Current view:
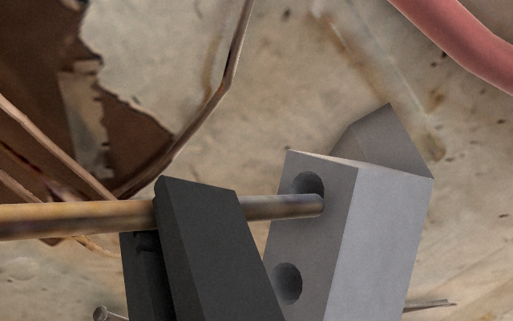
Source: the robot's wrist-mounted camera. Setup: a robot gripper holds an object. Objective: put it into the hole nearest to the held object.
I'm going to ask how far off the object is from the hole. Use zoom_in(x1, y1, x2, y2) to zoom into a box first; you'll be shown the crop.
zoom_in(220, 100, 380, 260)
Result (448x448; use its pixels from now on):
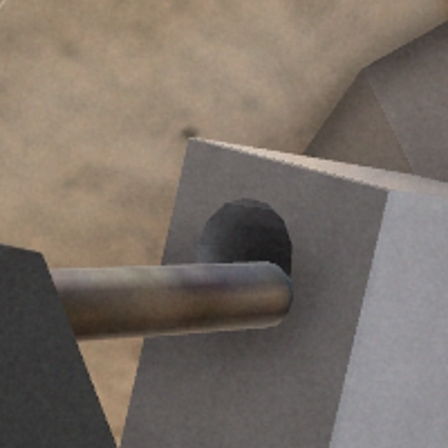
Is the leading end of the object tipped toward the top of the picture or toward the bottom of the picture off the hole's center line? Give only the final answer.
Up
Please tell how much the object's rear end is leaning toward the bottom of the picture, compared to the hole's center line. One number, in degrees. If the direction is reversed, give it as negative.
4
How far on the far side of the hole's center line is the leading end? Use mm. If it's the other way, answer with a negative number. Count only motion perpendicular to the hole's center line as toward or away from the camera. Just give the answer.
-5
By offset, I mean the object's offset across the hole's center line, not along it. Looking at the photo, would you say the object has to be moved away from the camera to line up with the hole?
Yes
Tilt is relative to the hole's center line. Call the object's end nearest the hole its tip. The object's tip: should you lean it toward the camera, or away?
away
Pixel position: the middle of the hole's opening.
(242, 258)
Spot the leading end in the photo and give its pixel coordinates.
(274, 294)
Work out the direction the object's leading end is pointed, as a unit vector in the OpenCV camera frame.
[0.70, 0.02, 0.72]
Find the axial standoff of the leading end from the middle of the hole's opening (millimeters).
1 mm
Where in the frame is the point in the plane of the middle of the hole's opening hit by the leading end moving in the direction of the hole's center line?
(283, 294)
